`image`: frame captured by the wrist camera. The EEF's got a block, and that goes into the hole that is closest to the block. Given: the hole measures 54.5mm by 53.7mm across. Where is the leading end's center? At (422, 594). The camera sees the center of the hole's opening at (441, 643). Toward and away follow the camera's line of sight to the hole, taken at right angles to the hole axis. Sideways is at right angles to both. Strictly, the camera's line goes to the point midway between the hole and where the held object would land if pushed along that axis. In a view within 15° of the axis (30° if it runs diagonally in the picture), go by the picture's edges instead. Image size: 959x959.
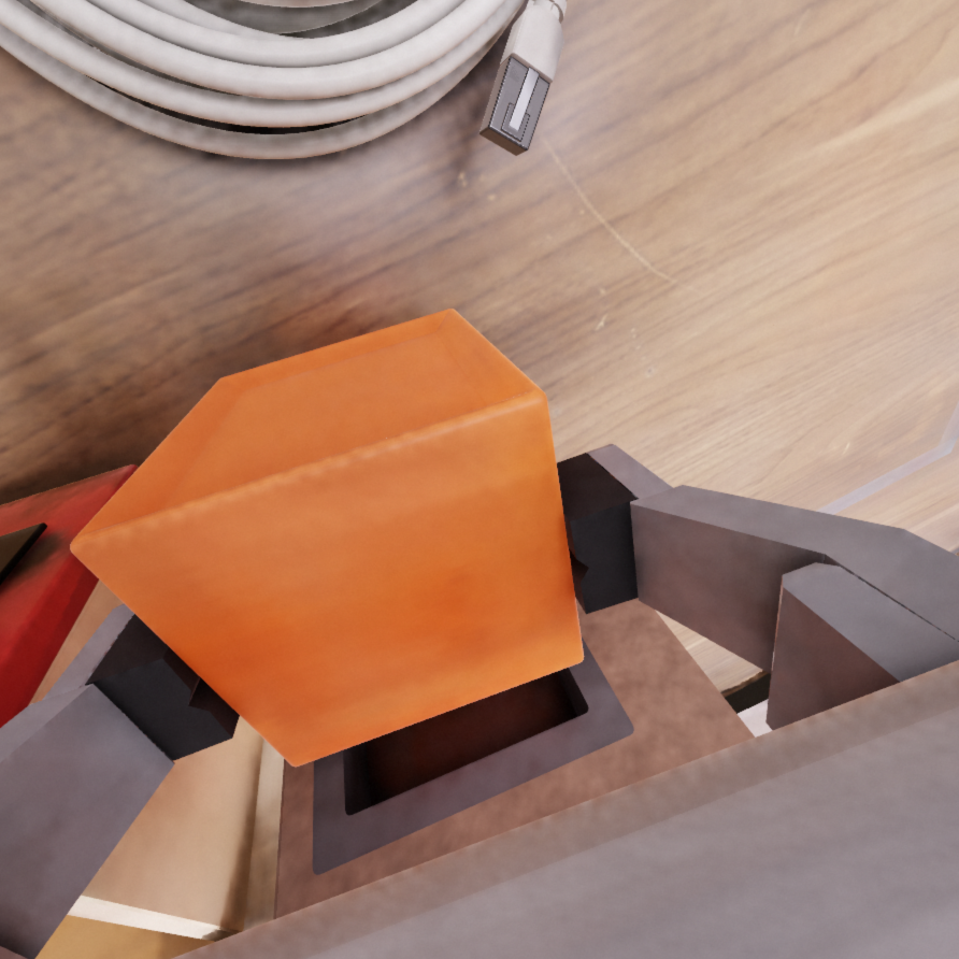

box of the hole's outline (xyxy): [337, 536, 590, 817]
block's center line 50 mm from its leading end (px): (339, 403)
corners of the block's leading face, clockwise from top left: (320, 551), (498, 491), (586, 663), (292, 771)
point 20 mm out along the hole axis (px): (424, 599)
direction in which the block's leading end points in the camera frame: [0.24, 0.83, 0.50]
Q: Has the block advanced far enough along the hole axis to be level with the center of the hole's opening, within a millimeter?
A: no
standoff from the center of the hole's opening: 23.1 mm
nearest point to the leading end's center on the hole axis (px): (421, 591)
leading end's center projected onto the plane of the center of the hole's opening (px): (443, 646)
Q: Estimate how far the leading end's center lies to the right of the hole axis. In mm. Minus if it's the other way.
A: 0.1
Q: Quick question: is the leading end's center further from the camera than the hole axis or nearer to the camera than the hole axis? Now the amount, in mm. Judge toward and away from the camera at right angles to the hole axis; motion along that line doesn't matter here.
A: nearer, 1.0 mm
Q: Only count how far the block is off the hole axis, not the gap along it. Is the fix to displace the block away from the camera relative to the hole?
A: Yes
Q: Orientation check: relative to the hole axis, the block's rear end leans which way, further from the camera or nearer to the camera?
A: further
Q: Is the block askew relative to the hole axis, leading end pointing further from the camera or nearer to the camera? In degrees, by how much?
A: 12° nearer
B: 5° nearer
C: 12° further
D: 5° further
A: B
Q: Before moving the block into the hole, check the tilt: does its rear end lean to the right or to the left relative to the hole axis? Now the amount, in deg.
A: left, 1°
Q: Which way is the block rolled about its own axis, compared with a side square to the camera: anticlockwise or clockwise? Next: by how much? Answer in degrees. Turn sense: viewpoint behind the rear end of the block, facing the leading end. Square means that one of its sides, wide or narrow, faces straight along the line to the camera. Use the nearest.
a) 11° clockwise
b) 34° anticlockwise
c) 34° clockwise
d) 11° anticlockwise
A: a
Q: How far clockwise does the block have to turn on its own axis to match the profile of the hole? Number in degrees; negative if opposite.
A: -3
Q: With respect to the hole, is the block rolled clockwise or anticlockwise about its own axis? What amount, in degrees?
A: clockwise, 3°
